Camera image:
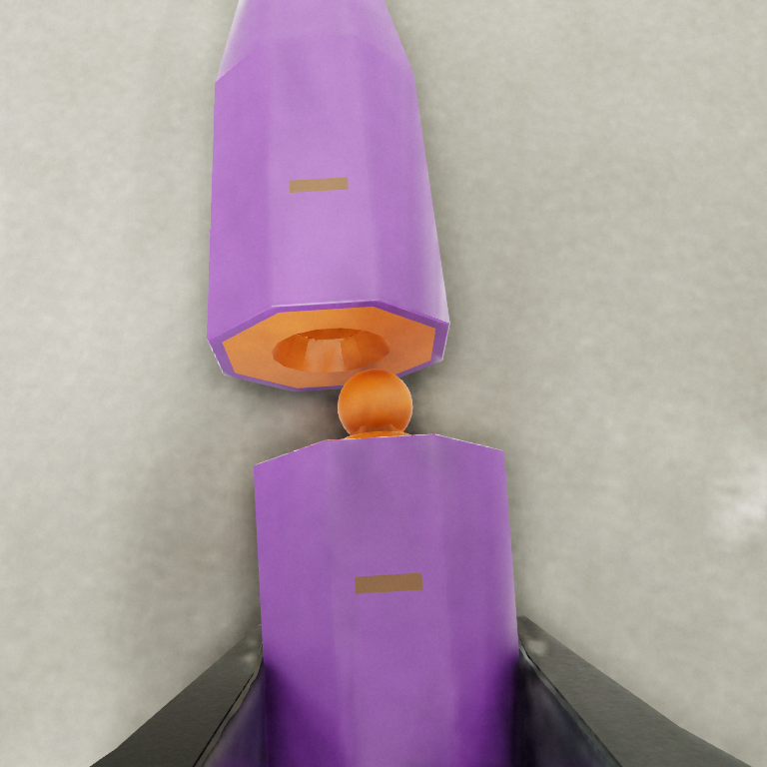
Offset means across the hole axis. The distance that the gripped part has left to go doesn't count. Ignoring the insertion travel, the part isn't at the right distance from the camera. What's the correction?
Bring it closer to the camera.
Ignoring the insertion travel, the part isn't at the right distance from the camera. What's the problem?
It's too far from the camera.
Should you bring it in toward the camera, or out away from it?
In toward the camera
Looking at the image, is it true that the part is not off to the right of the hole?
No
